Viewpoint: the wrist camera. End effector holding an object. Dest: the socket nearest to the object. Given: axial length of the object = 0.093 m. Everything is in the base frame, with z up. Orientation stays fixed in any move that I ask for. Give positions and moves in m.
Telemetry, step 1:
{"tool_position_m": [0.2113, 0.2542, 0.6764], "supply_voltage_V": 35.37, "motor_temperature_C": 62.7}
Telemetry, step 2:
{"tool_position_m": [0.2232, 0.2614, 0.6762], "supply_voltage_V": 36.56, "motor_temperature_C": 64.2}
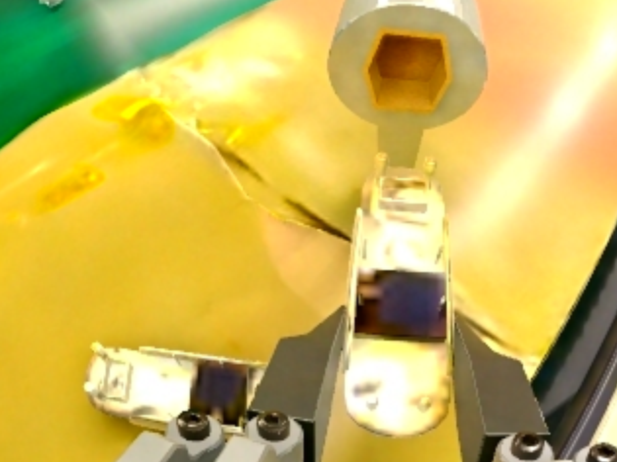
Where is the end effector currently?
[0.2232, 0.2614, 0.6762]
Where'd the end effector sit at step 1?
[0.2113, 0.2542, 0.6764]
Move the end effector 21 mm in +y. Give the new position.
[0.2232, 0.2824, 0.6762]
